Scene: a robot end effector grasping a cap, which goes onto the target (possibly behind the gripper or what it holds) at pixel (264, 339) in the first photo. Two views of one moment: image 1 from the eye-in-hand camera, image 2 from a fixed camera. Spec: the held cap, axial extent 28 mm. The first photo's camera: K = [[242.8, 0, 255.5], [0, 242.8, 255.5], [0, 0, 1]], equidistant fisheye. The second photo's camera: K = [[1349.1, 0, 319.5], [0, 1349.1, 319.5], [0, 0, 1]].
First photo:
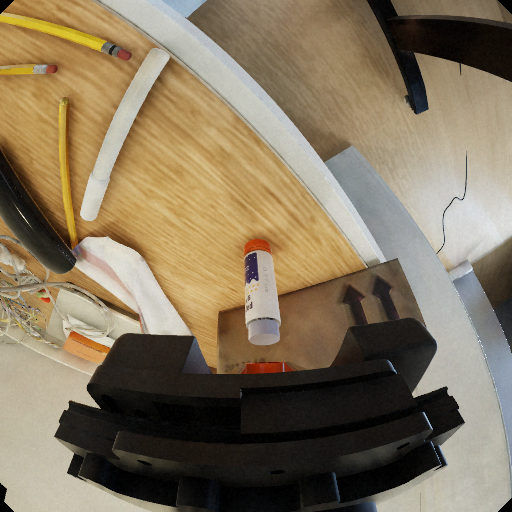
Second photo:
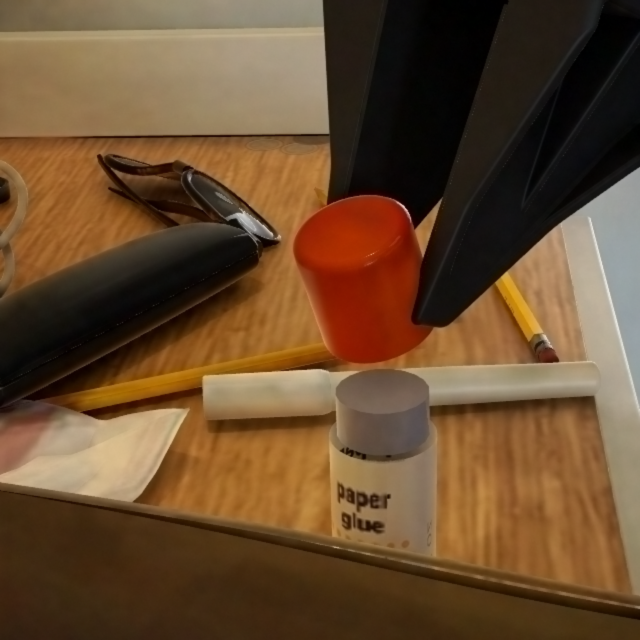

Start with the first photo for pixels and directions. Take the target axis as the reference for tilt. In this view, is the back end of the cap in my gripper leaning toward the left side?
Yes

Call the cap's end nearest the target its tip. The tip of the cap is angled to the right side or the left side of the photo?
It is angled to the right side.

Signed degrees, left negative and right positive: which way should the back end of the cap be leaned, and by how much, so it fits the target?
+2°

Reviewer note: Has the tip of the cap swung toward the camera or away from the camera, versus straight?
The tip has swung 19° toward the camera.

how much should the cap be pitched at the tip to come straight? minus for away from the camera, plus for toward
-19°

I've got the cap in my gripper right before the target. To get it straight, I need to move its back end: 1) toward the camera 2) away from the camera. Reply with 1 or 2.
1
